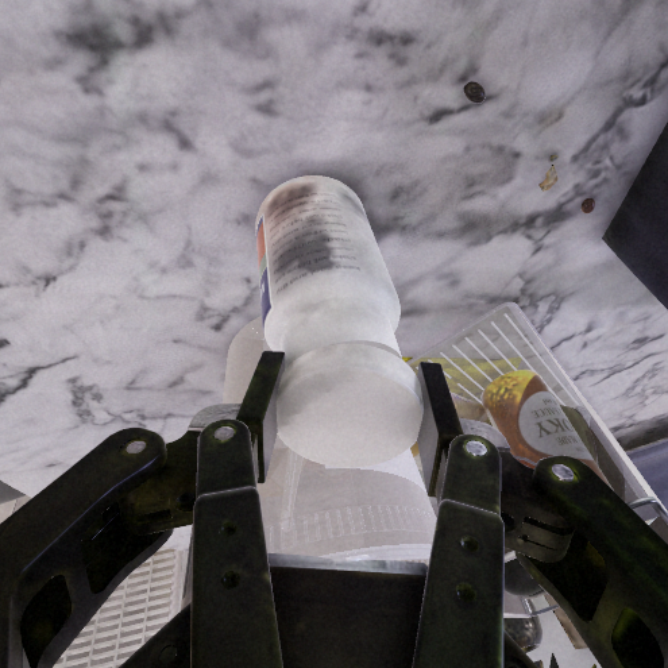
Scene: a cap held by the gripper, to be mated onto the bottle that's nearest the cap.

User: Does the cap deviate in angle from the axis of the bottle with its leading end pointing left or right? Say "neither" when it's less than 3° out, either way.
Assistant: Right
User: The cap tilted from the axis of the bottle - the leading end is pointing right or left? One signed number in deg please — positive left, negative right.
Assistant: -10.3
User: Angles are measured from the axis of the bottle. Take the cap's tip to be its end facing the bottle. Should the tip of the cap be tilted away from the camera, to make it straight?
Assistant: No
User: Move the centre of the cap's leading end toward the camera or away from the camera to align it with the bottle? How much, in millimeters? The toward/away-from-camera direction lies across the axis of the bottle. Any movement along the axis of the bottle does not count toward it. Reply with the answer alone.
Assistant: Away, 0.6 mm
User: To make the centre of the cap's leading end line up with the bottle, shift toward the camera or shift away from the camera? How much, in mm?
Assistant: Away, 0.6 mm
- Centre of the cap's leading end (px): x=349, y=397
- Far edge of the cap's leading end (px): x=356, y=442
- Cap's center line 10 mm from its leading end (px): x=348, y=421
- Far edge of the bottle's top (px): x=352, y=410
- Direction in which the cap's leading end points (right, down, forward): [0.02, -0.57, 0.82]
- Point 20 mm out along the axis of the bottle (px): x=357, y=433
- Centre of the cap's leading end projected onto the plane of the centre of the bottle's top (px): x=345, y=379
